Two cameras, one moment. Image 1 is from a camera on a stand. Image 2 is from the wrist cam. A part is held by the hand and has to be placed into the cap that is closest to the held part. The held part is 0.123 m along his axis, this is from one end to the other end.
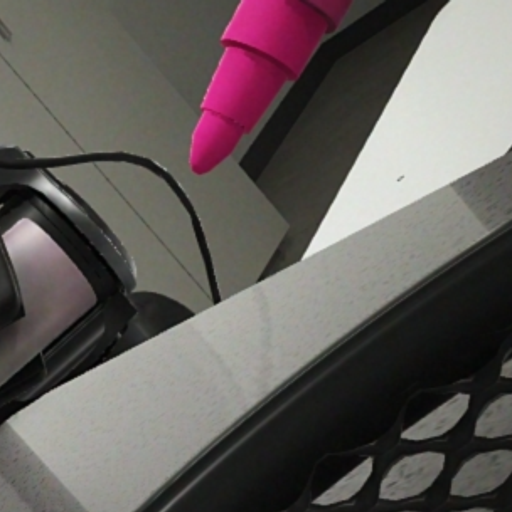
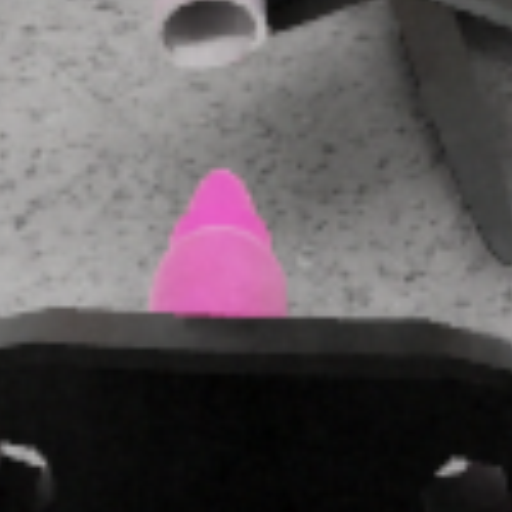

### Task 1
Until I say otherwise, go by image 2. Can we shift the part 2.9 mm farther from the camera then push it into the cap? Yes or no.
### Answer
No. That move goes the wrong way. Tilt the part's back end 4° right and 23° farther from the camera, pivoting on its leading end. Shift the part 2.9 mm closer to the camera. Then slide it straight in.
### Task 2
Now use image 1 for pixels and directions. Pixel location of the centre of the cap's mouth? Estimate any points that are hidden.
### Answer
[58, 261]
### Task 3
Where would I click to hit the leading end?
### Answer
[195, 173]
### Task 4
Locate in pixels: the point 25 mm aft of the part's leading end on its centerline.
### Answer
[287, 8]
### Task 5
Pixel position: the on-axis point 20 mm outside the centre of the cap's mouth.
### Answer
[169, 167]
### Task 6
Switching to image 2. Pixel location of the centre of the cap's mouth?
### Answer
[208, 31]
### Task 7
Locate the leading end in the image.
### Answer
[222, 175]
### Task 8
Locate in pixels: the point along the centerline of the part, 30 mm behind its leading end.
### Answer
[219, 307]
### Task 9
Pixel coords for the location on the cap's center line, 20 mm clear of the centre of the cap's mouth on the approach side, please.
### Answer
[222, 146]
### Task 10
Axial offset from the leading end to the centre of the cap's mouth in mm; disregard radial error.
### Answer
22.3 mm
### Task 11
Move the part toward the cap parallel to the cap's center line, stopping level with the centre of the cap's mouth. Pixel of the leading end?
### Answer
[207, 46]
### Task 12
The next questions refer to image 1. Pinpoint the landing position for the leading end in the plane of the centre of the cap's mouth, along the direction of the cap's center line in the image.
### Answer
[72, 278]
